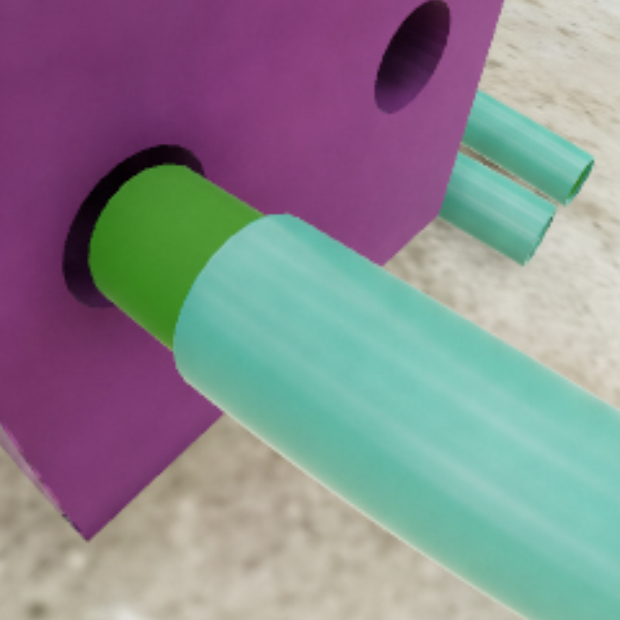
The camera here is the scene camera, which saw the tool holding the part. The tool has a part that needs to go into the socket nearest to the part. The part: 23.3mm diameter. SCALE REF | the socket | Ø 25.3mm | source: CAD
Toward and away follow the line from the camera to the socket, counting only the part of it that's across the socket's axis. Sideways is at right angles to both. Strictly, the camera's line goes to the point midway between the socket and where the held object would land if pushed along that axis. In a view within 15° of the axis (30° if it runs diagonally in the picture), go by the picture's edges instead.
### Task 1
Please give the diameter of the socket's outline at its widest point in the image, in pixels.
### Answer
188 px
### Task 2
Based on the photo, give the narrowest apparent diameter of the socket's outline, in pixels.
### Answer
110 px
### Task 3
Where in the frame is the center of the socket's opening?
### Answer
(138, 229)
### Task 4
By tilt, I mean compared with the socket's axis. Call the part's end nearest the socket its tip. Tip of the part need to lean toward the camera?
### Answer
Yes
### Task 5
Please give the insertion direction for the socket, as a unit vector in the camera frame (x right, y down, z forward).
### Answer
[-0.80, -0.54, 0.26]
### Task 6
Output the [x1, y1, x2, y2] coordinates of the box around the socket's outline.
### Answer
[62, 144, 205, 308]
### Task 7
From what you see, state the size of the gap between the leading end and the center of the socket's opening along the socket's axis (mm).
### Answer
2.5 mm
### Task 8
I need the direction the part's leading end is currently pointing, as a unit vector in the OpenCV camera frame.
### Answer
[-0.82, -0.49, 0.30]
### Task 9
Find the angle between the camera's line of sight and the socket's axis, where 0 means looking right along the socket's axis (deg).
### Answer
53.6°
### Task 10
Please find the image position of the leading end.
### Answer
(146, 231)
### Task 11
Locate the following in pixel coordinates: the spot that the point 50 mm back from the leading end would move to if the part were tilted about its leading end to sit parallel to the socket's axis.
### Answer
(464, 470)
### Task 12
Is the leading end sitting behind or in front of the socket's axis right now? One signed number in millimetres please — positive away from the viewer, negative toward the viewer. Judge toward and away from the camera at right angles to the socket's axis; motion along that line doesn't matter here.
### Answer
-1.7
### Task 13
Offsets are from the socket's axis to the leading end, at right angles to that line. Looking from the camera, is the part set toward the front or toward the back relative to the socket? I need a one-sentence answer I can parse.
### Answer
It is set toward the front.
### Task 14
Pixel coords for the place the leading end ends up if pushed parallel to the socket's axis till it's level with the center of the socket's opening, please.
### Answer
(134, 222)
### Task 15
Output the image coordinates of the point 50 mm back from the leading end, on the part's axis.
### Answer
(474, 453)
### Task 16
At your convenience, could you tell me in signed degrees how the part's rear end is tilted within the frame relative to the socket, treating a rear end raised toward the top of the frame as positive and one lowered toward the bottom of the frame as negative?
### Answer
+2.3°
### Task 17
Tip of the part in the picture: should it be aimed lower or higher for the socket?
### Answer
higher
